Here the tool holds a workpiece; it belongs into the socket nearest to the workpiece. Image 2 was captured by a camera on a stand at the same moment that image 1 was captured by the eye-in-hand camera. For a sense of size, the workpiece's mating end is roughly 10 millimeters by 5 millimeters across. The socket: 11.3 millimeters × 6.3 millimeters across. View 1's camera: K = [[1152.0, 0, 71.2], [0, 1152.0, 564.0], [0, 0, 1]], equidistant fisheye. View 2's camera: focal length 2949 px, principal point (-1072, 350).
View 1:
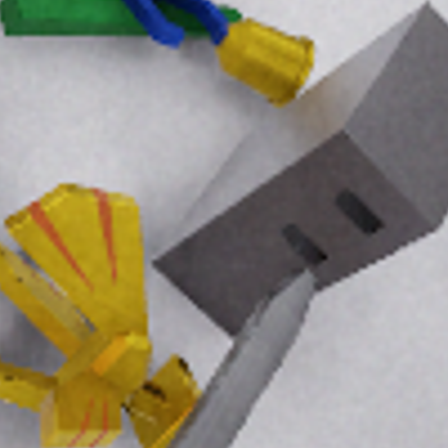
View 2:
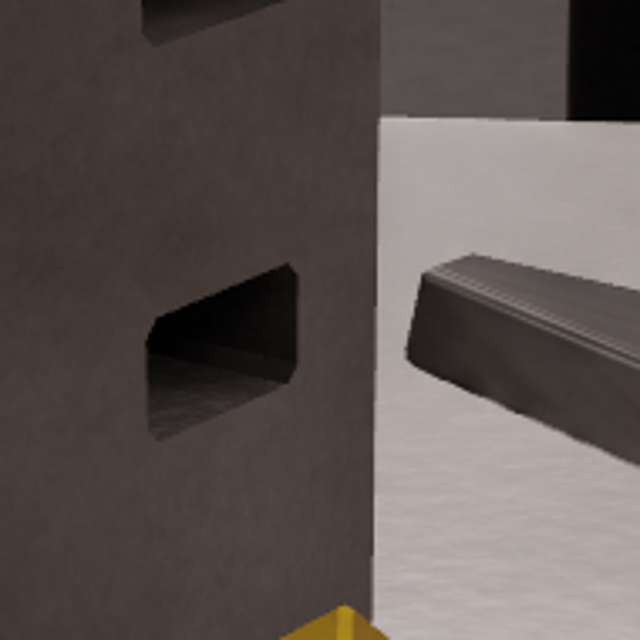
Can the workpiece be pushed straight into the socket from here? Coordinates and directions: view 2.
Not yet. Tilt the workpiece's tail end 6 degrees toward the top of the picture and 5 degrees nearer to the camera, pivoting on its leading end. Twist it 6 degrees anticlockwise, as seen from its tail end. Move the workpiece 4.1 mm toward the bottom of the picture and 1.9 mm nearer to the camera. Then push it straight in.

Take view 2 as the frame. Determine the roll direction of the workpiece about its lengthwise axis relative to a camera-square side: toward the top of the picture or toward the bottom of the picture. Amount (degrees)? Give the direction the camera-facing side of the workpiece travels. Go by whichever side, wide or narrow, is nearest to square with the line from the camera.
Down, 20 degrees
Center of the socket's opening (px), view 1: (302, 245)
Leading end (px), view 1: (306, 275)
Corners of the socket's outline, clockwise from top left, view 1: (276, 232), (293, 222), (329, 257), (311, 267)
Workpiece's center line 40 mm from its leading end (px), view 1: (216, 418)
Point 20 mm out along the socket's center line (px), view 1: (264, 305)
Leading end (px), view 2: (429, 306)
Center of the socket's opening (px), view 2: (223, 351)
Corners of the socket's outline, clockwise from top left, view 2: (145, 322), (298, 258), (297, 379), (147, 447)
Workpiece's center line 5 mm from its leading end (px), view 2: (536, 340)
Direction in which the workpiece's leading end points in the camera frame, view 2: [-0.57, -0.31, 0.76]
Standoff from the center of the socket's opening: 8.2 mm
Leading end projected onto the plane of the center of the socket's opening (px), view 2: (268, 274)
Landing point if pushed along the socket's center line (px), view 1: (321, 250)
